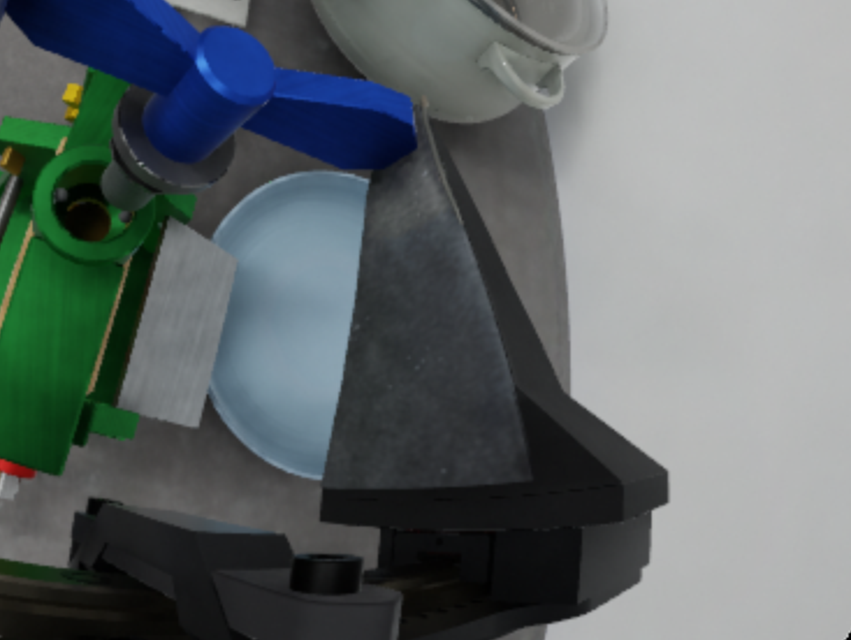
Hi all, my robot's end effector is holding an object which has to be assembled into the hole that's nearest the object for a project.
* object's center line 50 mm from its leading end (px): (232, 68)

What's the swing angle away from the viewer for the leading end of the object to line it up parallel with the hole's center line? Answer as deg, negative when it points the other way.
8

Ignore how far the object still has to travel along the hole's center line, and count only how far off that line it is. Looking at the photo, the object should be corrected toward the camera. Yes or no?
Yes

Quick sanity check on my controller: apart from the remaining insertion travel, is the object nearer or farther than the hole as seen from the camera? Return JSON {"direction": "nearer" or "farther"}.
{"direction": "farther"}

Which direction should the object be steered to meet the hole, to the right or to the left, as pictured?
It should be steered to the left.

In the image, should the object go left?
Yes
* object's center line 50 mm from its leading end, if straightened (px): (178, 79)
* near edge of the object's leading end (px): (115, 211)
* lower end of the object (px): (123, 189)
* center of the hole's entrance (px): (94, 200)
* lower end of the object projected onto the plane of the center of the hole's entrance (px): (118, 199)

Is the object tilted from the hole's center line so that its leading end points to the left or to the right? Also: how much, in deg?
left, 8 deg

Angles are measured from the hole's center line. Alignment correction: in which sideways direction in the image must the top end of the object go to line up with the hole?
Left
